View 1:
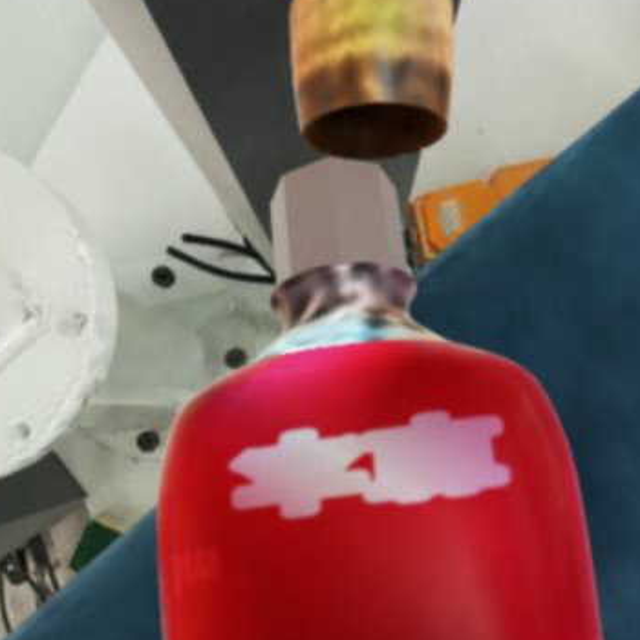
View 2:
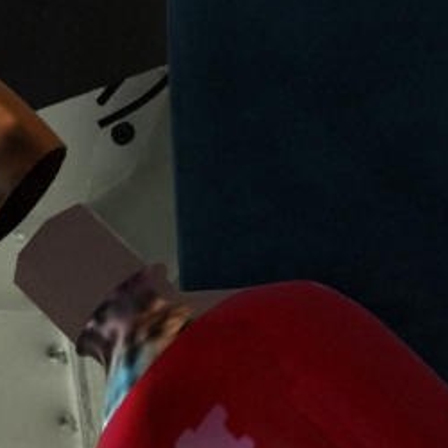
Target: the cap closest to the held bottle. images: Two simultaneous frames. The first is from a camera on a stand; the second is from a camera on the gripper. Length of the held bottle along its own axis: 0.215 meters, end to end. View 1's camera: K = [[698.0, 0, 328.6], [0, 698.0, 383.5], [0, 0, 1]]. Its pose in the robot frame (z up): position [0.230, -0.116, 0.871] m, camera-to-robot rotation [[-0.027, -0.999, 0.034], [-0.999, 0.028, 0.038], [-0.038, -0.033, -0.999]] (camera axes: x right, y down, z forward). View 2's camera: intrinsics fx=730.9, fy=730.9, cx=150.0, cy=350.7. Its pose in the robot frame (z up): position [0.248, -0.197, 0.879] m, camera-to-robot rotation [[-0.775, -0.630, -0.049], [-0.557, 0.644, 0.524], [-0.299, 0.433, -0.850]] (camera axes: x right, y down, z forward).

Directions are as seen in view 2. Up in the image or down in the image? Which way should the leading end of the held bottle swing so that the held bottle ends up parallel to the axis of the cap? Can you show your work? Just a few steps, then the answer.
Leading end at (54, 246)
50 mm back along its center line: (211, 399)
If it were straight, that would be at (224, 384)
The difference has a component of 17.5 px down in the image
At about 4.53 px/mm, that's 17.5 / 4.53 = 3.9 mm
Its back end leans asin(3.9 / 50) = 4° that way, so its leading end points up in the image
So: Down

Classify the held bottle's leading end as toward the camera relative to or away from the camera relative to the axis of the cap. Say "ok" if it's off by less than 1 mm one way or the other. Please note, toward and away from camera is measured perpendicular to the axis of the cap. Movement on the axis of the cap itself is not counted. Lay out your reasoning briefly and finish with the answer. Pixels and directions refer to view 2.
View 2: leading end at (54, 246), cap at (26, 196)
View 1: leading end at (332, 196), cap at (374, 133)
Let g be the gap along the axis, d the offset away from view 2's camera, and s the offset downward in view 2
s ≈ 4.6 mm
In view 2 it looks 11.7 mm out along the axis: 0.98 g + 0.21 d = 11.7
In view 1 it looks -8.5 mm across the axis (right is positive): -0.52 d - 0.85 s = -8.5
Solving: g = 10.0 mm, d = 8.8 mm
So: Away

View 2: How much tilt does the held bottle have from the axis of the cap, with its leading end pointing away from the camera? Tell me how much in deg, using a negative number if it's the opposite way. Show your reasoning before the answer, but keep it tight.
If it were straight, the held bottle would be seen about 82° from end-on
It's seen about 65° from end-on
Its back end leans 82 - 65 = 17° toward the camera, so its leading end points away from the camera
So: 17

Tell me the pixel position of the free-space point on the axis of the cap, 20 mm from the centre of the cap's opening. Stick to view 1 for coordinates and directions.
(377, 237)

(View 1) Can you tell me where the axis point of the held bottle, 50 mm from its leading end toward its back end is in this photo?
(358, 441)

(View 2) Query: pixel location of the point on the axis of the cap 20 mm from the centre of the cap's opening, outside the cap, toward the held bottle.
(98, 256)

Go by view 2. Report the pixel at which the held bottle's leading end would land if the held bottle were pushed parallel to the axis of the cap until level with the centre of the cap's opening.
(19, 218)

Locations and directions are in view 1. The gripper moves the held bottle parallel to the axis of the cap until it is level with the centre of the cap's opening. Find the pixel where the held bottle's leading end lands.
(331, 145)

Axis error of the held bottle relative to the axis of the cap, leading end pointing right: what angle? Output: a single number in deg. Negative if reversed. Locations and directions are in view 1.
-4

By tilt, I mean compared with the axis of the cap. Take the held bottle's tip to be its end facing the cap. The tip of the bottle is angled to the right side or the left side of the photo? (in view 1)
It is angled to the left side.
